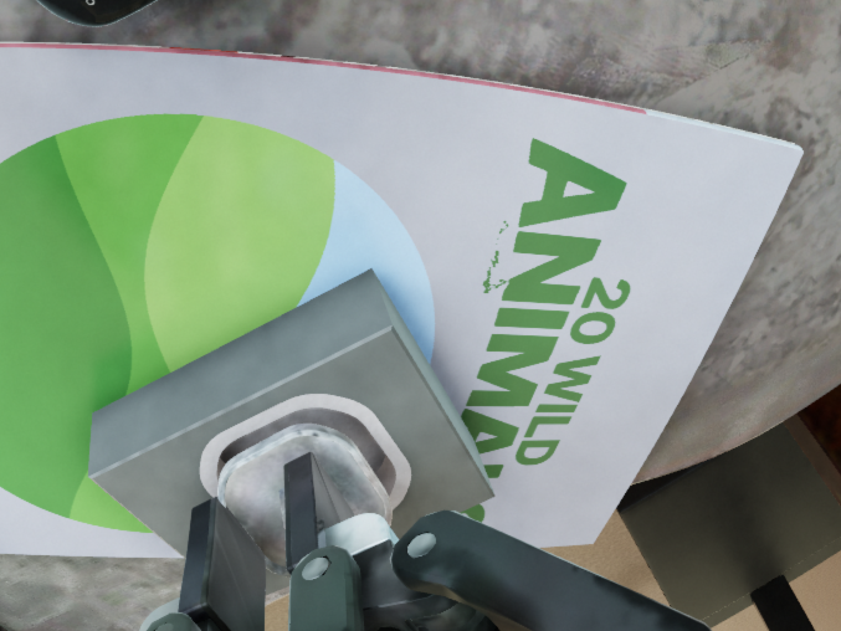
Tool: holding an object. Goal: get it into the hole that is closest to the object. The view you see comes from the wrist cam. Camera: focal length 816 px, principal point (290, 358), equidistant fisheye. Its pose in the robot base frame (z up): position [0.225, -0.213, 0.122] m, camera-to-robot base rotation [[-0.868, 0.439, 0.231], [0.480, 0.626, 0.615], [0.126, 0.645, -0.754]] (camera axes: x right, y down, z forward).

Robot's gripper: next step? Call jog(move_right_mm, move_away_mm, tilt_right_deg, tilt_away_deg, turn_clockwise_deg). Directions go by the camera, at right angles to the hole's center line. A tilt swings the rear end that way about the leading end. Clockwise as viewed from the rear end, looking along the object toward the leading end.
jog(1.7, 0.5, 0, 14, 0)
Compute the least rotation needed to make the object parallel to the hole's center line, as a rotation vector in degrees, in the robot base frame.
[-13, 5, 0]
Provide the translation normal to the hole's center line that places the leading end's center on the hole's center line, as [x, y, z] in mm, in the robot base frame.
[-1.4, 1.1, 0.0]
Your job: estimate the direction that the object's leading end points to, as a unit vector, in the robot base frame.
[0.09, 0.23, -0.97]
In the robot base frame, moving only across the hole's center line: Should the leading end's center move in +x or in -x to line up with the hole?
-x
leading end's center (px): (305, 501)
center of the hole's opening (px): (308, 477)
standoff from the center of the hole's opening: 7.3 mm
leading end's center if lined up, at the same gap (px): (313, 501)
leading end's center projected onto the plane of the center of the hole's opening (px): (301, 477)
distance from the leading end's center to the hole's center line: 1.8 mm
